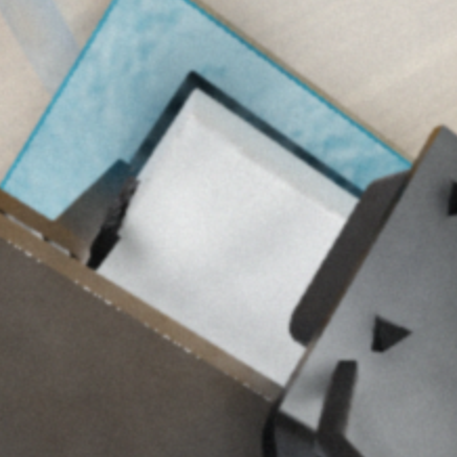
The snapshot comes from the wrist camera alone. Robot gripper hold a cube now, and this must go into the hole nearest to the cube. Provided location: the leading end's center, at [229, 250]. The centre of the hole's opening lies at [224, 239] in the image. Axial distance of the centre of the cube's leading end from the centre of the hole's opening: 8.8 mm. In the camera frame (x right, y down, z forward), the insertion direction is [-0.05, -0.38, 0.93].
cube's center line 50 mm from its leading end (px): [235, 313]
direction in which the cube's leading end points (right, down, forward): [-0.07, -0.30, 0.95]
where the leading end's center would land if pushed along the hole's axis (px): [228, 240]
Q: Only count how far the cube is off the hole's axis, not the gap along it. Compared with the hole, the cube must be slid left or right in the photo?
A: Left
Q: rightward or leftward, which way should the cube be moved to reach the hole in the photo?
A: leftward
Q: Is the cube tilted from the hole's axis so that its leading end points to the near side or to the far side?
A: far side
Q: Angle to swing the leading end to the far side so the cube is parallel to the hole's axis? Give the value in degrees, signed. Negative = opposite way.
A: -4
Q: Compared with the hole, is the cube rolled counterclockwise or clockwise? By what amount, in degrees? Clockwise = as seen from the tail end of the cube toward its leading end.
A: counterclockwise, 1°
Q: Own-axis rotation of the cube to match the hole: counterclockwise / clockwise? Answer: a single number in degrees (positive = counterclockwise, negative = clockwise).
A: -1
